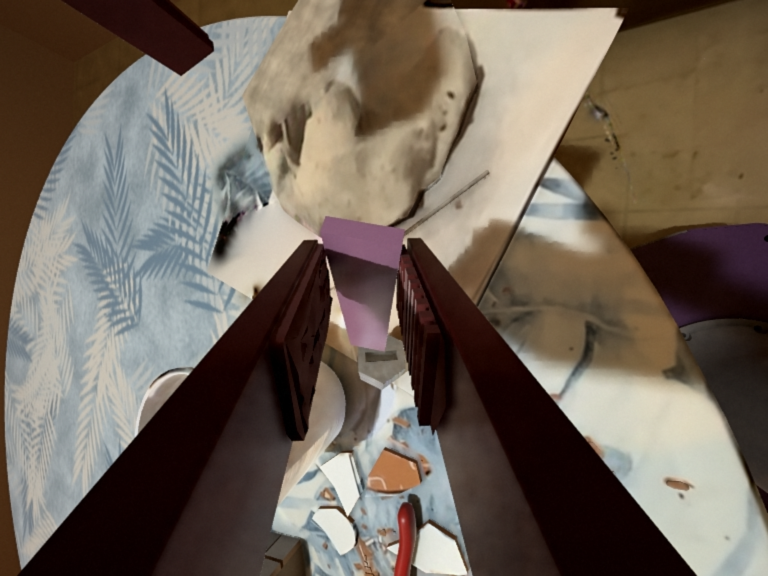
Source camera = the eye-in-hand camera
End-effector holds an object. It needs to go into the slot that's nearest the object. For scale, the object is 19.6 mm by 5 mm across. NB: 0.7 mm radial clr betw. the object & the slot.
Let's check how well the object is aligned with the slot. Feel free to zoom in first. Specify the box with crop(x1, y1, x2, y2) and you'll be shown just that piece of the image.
crop(340, 280, 440, 380)
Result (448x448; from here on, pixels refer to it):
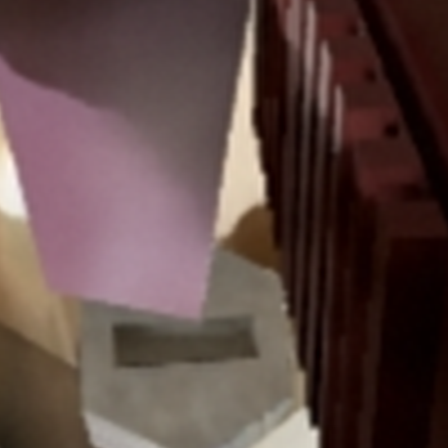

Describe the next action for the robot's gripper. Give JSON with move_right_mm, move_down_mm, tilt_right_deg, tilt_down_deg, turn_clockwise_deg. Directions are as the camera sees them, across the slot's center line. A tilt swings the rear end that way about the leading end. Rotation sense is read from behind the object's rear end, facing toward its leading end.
{"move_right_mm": 7.9, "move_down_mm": 1.2, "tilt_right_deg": 0, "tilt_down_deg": 0, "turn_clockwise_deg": -15}
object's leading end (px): (127, 286)
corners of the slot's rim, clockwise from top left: (112, 324), (254, 314), (258, 358), (114, 368)
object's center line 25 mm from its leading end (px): (124, 225)
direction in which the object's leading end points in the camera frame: [-0.04, 0.45, 0.89]
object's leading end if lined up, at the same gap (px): (190, 296)
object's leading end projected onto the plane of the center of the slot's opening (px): (130, 332)
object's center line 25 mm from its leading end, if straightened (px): (123, 227)
